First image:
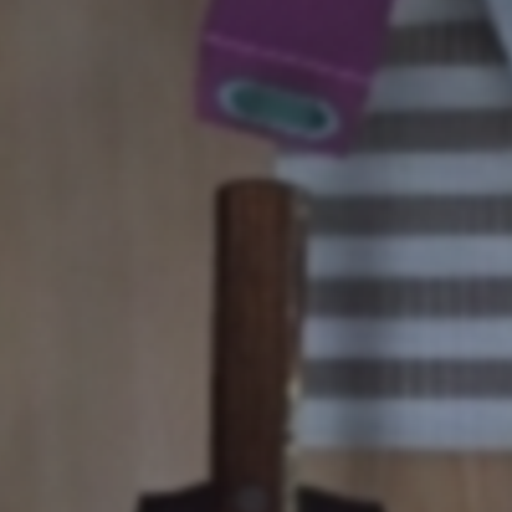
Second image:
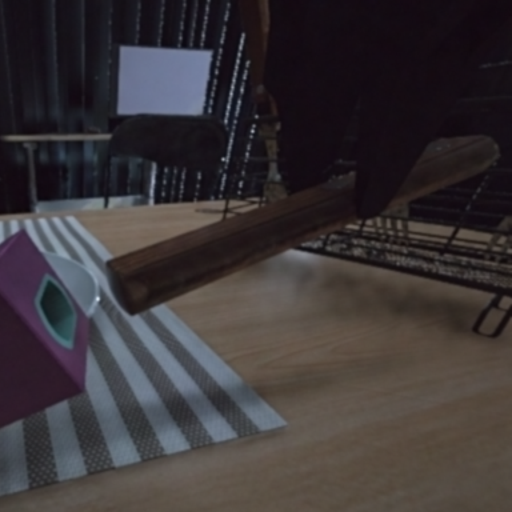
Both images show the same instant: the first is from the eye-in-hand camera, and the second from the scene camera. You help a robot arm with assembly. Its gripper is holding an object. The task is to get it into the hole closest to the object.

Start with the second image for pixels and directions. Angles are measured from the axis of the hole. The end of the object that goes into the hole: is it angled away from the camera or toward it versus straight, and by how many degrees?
Toward the camera, 18°
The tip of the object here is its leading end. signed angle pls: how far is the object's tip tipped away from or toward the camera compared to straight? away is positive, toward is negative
-18°
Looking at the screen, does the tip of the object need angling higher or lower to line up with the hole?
Lower
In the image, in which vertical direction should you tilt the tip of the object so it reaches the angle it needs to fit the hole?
Down
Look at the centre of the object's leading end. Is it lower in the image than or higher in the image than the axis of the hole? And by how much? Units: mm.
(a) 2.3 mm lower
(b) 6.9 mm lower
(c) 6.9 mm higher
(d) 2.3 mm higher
a
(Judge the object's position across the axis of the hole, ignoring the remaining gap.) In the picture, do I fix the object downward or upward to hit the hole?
Fix it upward in the picture.
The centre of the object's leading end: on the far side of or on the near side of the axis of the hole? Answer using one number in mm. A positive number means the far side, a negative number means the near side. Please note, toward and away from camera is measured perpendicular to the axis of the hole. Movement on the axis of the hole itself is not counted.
2.0
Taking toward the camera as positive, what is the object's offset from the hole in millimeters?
-2.0 mm
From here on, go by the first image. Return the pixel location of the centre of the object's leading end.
(263, 179)
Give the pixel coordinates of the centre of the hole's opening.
(278, 109)
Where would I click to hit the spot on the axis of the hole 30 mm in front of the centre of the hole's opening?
(240, 241)
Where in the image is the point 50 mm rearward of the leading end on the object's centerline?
(253, 429)
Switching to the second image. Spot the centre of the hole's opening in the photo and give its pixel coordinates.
(58, 309)
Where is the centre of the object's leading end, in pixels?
(111, 290)
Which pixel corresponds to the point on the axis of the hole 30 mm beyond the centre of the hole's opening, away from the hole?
(160, 252)
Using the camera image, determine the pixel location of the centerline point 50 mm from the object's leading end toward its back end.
(288, 223)
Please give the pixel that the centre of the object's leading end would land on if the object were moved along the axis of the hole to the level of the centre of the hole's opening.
(64, 315)
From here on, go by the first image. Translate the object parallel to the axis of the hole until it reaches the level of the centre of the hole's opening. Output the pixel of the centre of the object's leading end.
(281, 117)
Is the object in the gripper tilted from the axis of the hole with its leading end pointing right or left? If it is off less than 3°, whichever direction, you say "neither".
Left
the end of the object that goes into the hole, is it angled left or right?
left
